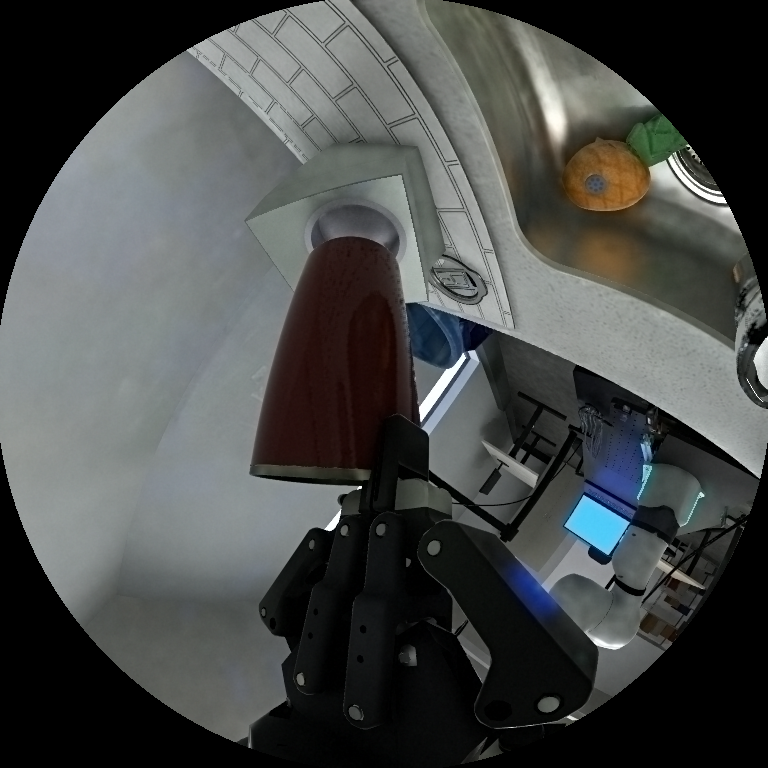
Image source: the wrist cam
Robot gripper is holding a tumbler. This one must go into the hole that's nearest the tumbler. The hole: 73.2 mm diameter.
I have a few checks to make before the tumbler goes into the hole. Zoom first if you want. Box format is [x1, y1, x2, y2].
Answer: [230, 150, 640, 560]
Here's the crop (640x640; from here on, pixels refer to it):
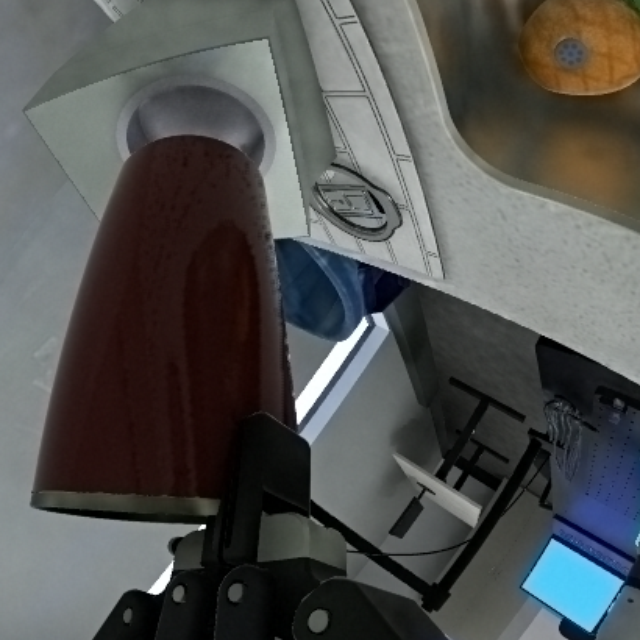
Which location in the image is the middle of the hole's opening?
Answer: (194,145)
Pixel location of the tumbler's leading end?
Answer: (190,191)
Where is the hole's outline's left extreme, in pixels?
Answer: (126,131)
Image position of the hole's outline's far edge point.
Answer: (182,193)
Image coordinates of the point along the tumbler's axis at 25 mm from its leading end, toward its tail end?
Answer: (186,230)
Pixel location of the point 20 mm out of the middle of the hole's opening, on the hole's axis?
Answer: (188,167)
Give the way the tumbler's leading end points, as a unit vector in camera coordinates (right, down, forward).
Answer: [0.00, -0.92, 0.40]
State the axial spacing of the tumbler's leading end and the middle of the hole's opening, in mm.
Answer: 36.7
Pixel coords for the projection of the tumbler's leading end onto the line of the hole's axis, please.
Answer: (182,189)
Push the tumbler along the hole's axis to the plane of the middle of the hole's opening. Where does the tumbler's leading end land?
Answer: (201,147)
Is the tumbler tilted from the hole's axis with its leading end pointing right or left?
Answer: left
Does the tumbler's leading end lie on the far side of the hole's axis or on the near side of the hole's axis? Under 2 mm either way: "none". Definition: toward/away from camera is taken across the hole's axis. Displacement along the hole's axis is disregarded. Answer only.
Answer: none
